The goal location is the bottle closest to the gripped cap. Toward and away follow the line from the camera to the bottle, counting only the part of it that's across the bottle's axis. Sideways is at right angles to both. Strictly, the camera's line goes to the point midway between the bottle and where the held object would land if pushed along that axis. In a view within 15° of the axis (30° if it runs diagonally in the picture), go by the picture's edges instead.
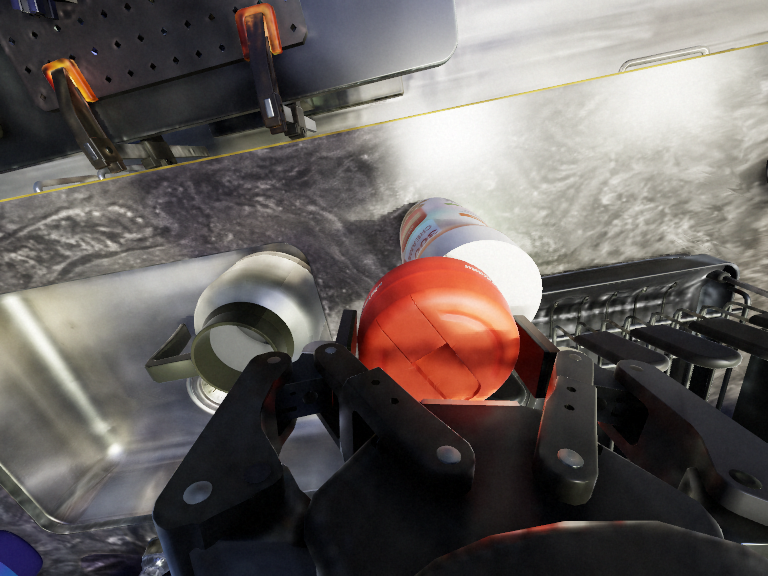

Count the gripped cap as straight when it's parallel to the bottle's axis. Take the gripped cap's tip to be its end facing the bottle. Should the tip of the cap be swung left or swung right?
It should be swung left.
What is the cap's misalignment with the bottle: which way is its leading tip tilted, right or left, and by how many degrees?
Right, 3 degrees
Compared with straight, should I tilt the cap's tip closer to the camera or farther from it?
Farther from the camera.
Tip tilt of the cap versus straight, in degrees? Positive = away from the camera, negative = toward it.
-6°
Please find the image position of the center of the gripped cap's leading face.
(430, 321)
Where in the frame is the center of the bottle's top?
(479, 301)
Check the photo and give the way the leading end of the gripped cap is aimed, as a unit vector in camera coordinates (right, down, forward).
[-0.01, -0.49, 0.87]
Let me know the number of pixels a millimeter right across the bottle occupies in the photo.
1.9
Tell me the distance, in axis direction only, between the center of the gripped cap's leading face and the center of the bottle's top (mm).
7.0 mm
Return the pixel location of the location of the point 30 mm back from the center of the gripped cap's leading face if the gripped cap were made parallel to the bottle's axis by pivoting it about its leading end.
(440, 355)
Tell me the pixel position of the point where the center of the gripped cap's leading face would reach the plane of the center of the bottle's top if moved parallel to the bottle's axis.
(428, 315)
